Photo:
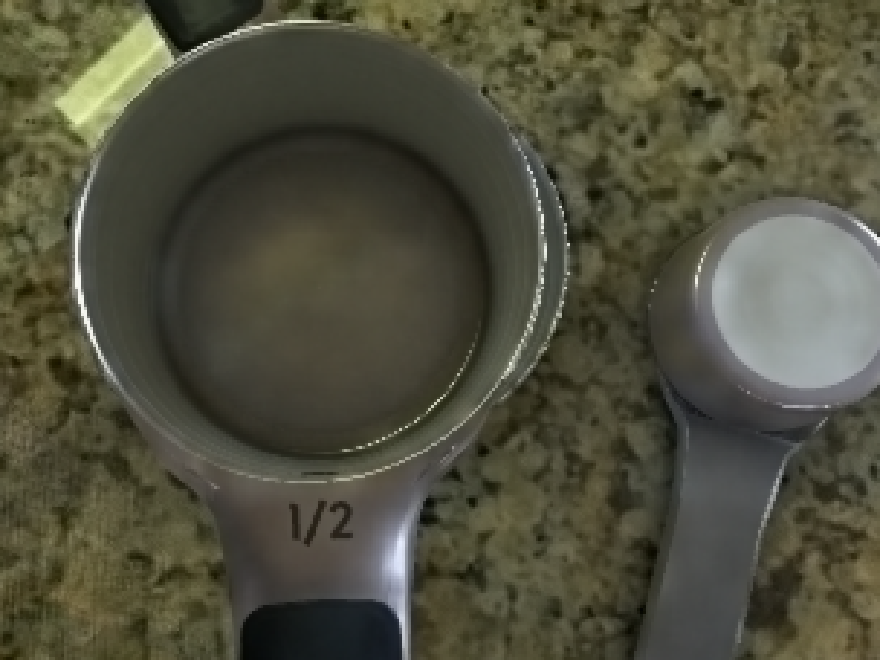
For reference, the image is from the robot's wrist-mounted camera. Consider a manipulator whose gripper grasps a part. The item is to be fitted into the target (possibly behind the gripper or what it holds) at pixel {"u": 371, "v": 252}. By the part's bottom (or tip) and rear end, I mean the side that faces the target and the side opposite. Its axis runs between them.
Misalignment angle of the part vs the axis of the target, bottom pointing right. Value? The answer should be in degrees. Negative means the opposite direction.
+1
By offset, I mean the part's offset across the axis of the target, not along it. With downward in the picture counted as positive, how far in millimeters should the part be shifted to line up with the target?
-14.5 mm
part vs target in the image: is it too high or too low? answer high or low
low
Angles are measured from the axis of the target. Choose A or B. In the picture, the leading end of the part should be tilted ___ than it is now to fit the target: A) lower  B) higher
A
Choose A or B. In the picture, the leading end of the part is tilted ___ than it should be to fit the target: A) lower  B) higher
B
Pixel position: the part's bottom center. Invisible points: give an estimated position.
[321, 290]
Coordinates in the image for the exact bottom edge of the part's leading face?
[320, 463]
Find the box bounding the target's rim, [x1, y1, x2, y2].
[181, 73, 562, 442]
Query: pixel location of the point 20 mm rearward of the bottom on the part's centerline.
[313, 267]
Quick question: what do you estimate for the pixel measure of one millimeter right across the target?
4.6
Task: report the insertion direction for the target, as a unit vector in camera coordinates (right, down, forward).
[-0.01, 0.15, 0.99]
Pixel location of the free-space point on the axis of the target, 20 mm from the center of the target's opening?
[371, 225]
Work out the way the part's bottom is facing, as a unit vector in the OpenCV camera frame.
[0.00, 0.10, 1.00]
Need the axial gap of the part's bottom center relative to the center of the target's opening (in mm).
25.4
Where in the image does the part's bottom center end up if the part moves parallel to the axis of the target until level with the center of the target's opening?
[327, 317]
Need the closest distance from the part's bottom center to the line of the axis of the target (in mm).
17.4
